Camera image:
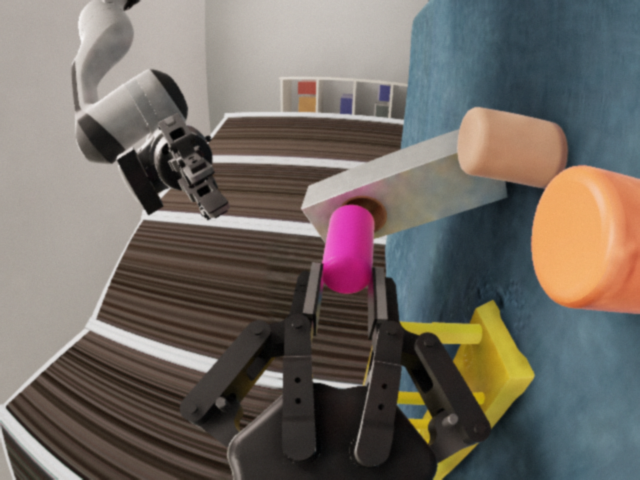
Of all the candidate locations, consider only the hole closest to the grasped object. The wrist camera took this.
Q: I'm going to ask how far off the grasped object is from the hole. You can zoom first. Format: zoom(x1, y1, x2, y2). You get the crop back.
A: zoom(300, 200, 440, 340)
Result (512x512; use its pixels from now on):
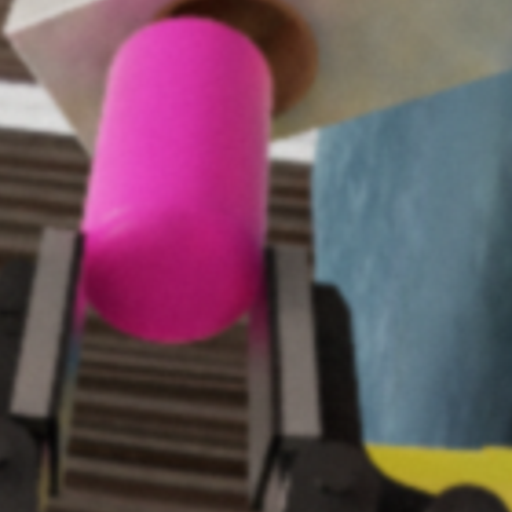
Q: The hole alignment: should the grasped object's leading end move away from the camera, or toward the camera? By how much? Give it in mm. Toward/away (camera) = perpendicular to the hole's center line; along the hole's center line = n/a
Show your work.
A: Leading end at [190, 86], hole at [228, 60]
Gap along the axis ≈ 11.5 mm
Pushed straight in, it lands at [193, 51]
Its miss has a component of 6.4 px toward the camera
Scale that way ≈ 3.93 px/mm
Offset = 6.4 / 3.93 = 1.6 mm
Final answer: away, 1.6 mm
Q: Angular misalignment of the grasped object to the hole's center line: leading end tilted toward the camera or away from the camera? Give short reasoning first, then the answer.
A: Leading end at [190, 86]
50 mm back along its center line: [175, 267]
If it were straight, that would be at [170, 282]
The difference has a component of 14.3 px toward the camera
At about 4.12 px/mm, that's 14.3 / 4.12 = 3.5 mm
Its tail end leans asin(3.5 / 50) = 4° that way, so its leading end points away from the camera
Final answer: away
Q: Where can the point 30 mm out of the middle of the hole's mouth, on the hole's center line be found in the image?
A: [223, 160]
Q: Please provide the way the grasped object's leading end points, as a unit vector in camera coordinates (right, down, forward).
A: [0.13, -0.61, 0.78]
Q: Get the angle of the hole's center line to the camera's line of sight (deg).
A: 37°
